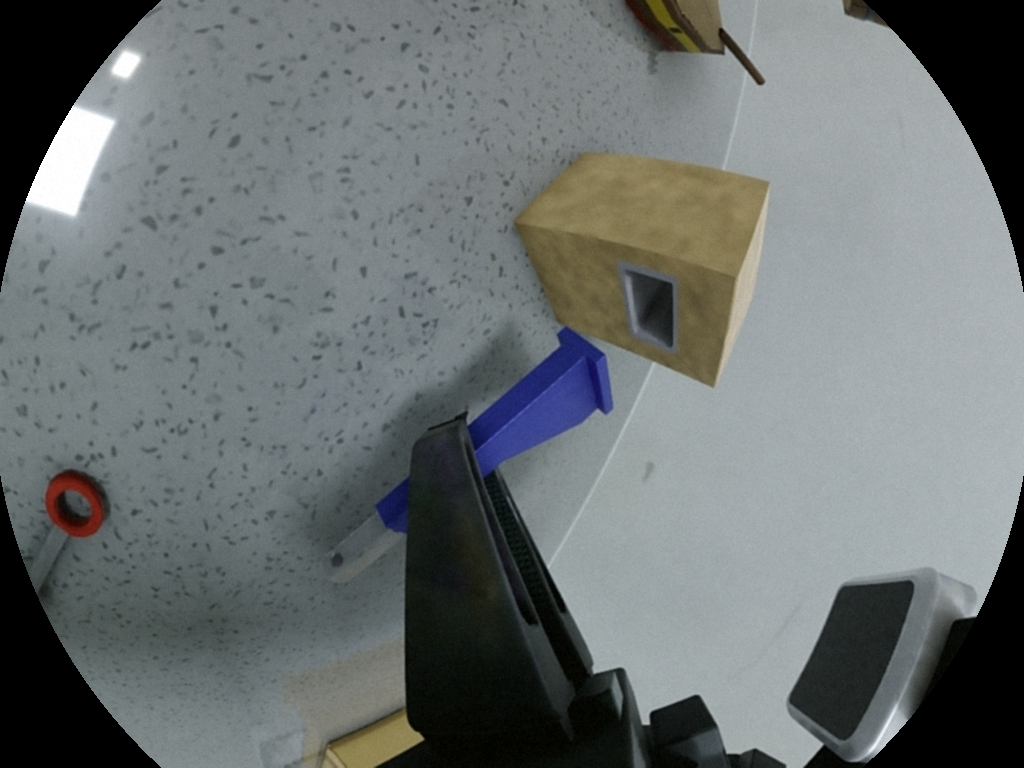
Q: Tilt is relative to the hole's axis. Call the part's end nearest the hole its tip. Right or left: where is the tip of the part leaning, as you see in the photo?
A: right
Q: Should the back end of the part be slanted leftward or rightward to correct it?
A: It should be slanted rightward.
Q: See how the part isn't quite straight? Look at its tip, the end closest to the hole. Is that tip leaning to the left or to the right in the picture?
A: Right
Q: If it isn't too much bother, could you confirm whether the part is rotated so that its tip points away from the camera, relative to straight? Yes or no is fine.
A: No
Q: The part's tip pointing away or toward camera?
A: toward
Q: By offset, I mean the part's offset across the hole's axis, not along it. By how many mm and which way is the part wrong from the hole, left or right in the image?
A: 5 mm left
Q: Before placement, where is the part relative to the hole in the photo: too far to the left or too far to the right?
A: It's too far to the left.
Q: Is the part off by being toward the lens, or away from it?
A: Away from the lens, 3 mm.
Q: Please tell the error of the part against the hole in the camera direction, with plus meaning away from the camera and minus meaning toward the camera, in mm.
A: +3 mm
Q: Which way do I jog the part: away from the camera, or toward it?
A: toward
